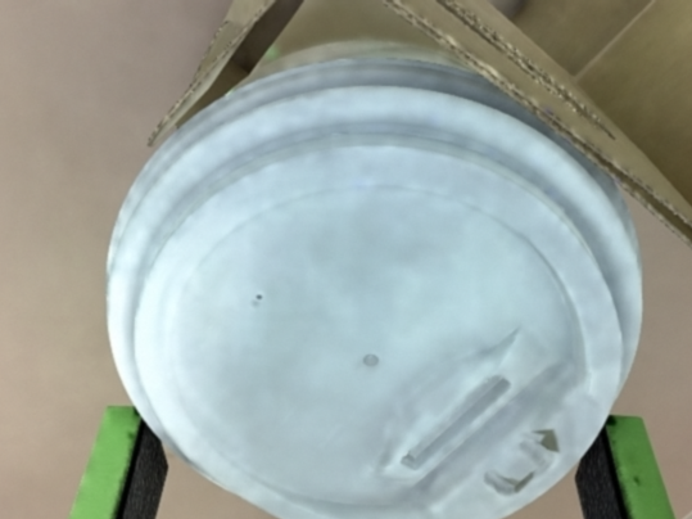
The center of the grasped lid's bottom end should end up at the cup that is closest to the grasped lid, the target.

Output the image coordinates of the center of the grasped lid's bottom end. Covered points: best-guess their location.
(370, 323)
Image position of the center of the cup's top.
(367, 240)
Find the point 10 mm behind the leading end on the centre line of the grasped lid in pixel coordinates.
(370, 358)
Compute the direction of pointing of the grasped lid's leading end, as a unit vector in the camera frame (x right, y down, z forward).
[0.03, -0.56, 0.83]
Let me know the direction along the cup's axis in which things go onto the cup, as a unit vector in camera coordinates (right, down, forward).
[0.02, -0.56, 0.83]
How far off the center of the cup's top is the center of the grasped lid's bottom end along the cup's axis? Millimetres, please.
44 mm
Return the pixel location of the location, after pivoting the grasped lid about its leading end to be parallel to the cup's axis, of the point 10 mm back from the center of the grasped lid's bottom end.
(370, 358)
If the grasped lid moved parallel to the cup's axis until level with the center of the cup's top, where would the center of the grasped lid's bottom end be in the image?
(367, 210)
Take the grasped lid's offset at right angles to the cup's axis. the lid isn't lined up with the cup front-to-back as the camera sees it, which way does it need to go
back, away from the camera
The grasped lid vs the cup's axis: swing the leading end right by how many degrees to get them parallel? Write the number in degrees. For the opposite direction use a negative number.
-0.7
